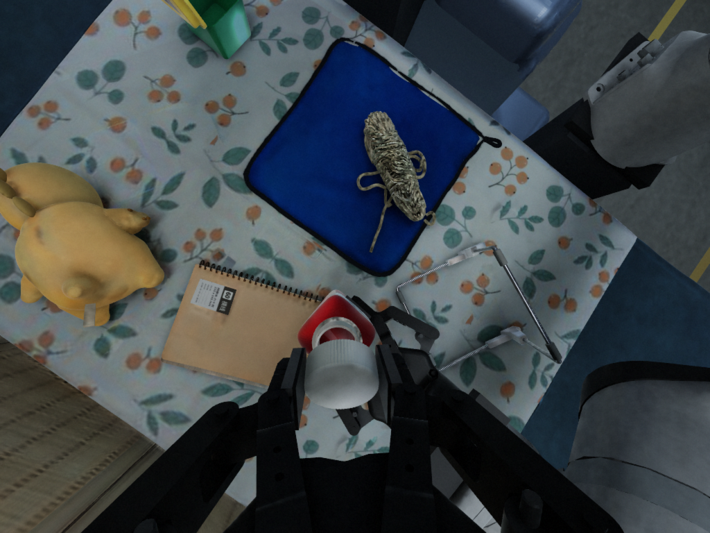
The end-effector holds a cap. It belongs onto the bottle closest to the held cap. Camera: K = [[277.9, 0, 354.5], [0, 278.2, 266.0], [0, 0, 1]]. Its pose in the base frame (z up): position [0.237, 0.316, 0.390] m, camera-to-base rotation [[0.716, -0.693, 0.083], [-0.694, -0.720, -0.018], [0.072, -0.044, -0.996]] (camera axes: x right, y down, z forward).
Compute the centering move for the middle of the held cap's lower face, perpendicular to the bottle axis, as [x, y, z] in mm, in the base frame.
[-2.6, 0.2, 0.0]

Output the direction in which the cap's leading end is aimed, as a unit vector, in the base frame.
[0.40, 0.42, -0.82]

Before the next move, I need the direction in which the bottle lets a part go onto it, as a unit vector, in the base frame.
[0.00, 0.00, -1.00]

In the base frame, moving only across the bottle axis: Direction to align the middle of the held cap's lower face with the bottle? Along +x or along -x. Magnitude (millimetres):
2.6 mm -x

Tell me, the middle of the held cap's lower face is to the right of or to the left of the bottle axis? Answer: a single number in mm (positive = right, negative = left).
2.0

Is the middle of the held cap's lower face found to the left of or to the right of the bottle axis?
right

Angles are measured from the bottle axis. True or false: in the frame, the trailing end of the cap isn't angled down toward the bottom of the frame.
False
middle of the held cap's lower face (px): [341, 363]
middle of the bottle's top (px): [337, 347]
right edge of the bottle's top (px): [359, 346]
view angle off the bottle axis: 14°

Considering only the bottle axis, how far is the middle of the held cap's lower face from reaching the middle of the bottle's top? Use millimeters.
Hard to tell when looking along the axis: about 41 to 64 mm. A look from the side would help.
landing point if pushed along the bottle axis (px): [339, 345]
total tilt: 35°
